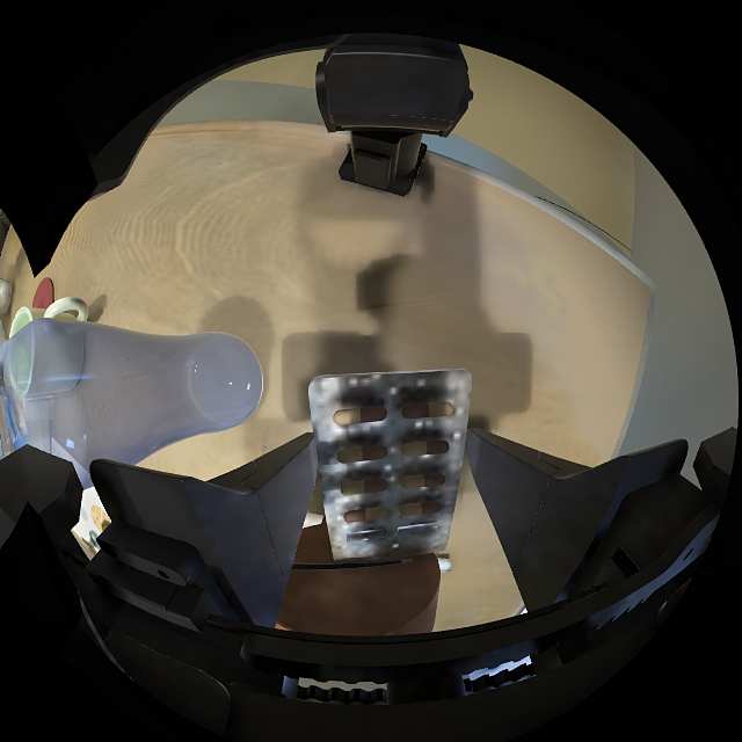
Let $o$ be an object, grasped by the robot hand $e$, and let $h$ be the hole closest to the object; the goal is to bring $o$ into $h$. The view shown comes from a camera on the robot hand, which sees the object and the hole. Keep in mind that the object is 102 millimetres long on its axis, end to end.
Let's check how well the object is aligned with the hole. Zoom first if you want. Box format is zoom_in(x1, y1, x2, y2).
zoom_in(230, 290, 540, 600)
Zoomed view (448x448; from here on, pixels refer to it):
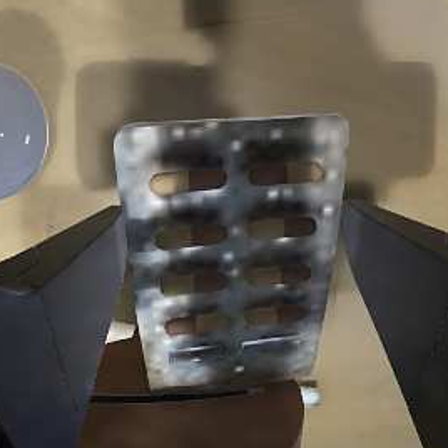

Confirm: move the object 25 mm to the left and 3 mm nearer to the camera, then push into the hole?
No. Tilt the object's rear end 15° further from the camera, pivoting on its leading end. Then make that move, and push it straight in.

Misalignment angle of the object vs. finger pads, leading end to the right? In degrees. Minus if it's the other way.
1
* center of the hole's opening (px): (164,399)
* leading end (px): (233,387)
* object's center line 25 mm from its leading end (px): (234,344)
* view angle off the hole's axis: 49°
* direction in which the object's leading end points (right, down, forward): [0.03, 0.95, 0.30]
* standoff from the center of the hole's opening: 2 mm
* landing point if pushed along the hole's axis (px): (233,391)
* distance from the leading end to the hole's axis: 25 mm
